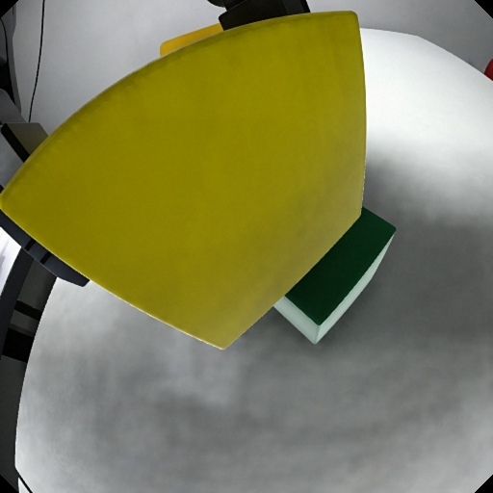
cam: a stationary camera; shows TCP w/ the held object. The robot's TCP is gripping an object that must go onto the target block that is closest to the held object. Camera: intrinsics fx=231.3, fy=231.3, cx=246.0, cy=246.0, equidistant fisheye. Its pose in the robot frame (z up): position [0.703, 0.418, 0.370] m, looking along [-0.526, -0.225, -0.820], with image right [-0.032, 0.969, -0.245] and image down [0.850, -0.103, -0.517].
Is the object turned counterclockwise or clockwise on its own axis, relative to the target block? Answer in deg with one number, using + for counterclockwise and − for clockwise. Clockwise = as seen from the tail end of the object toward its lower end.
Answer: -1
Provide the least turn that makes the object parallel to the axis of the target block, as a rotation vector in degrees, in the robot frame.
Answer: [-3, 2, 0]
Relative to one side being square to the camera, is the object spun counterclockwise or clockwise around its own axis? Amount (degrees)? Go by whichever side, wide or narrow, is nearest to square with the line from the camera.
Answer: counterclockwise, 17 deg
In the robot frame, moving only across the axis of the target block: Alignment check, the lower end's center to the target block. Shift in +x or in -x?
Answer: -x
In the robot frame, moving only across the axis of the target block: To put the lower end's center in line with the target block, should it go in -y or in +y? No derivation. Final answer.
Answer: +y
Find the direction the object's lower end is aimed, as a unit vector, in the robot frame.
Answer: [0.04, 0.05, -1.00]
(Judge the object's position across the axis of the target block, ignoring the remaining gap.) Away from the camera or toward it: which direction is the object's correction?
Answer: Away from the camera.
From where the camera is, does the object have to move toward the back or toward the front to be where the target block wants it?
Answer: back
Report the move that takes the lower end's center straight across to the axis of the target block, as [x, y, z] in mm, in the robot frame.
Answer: [-9.7, 22.1, 0.0]
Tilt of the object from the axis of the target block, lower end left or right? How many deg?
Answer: right, 3 deg
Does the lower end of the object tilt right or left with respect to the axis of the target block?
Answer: right
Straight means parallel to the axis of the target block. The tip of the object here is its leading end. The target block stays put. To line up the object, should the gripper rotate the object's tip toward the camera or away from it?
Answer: Rotate the tip 3° away from the camera.
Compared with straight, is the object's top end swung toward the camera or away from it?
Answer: The top end is swung away from the camera.
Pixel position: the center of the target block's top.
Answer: (312, 233)
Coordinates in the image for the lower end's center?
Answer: (239, 228)
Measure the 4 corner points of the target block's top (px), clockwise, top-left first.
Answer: (224, 240), (304, 172), (398, 227), (319, 327)
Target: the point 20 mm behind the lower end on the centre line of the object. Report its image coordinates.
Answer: (212, 176)
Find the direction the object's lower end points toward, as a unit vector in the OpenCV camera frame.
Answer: [0.29, 0.55, 0.78]
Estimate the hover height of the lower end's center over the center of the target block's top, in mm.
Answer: 21 mm
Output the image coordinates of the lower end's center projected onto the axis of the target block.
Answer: (311, 194)
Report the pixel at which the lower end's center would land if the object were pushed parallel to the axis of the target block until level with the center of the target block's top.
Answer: (255, 261)
